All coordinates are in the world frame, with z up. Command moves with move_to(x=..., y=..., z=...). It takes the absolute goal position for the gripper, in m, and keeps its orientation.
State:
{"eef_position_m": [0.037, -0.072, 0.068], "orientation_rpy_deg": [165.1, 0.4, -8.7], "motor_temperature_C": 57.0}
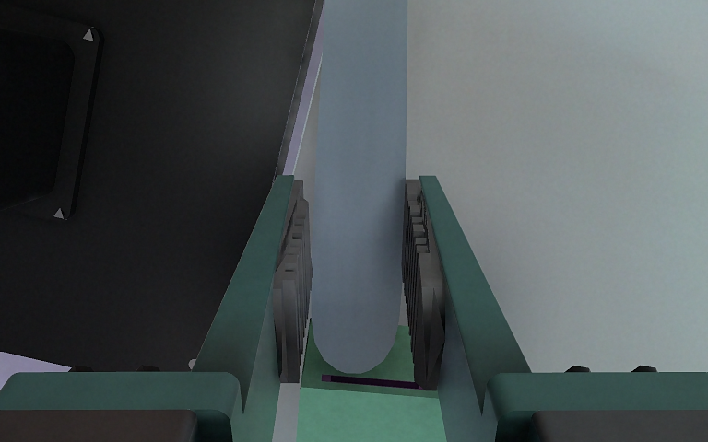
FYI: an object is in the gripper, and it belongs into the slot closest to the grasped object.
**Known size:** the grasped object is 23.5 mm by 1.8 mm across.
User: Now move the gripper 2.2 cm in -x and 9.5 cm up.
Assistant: move_to(x=0.015, y=-0.072, z=0.163)
